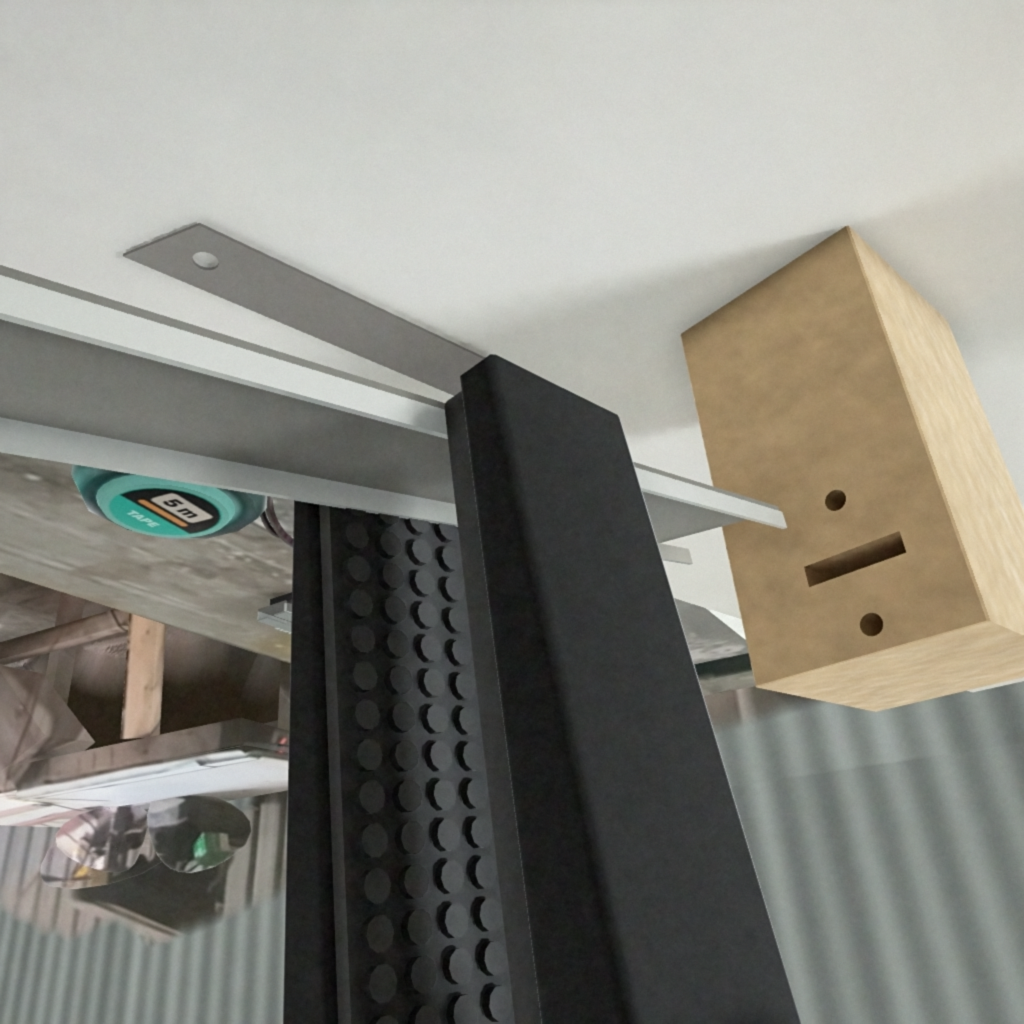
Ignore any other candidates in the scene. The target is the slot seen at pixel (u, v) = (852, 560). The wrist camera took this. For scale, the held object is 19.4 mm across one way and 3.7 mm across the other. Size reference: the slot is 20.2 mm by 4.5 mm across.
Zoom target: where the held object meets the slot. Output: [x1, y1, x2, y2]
[544, 310, 1024, 790]
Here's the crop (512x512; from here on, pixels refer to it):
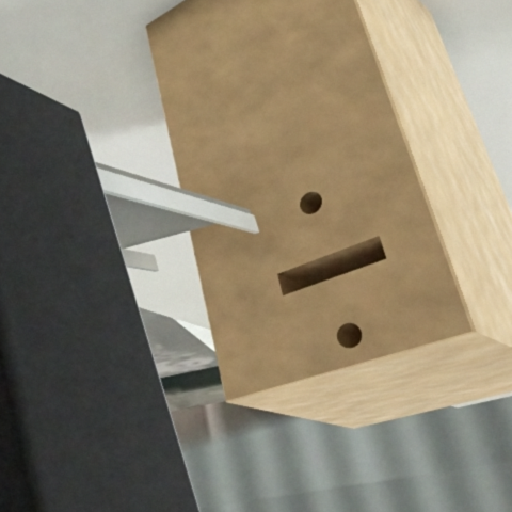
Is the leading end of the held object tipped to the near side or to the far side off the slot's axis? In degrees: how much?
8.7° to the far side
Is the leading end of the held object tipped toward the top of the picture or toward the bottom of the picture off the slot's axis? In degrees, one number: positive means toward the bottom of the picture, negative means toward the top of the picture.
-4.1
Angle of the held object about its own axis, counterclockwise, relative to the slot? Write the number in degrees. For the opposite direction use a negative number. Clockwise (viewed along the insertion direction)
-0.4
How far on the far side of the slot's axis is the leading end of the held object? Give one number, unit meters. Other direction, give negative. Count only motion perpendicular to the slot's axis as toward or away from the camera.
0.004
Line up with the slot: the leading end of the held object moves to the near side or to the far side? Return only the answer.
Near side
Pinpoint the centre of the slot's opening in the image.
[329, 266]
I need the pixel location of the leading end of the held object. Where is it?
[202, 242]
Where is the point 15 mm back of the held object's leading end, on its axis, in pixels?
[155, 231]
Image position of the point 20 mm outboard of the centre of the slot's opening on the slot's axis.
[272, 241]
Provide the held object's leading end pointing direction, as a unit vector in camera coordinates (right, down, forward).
[0.68, 0.13, 0.72]
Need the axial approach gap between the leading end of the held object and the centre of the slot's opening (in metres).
0.032
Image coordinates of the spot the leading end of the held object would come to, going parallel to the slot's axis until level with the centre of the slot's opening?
[299, 281]
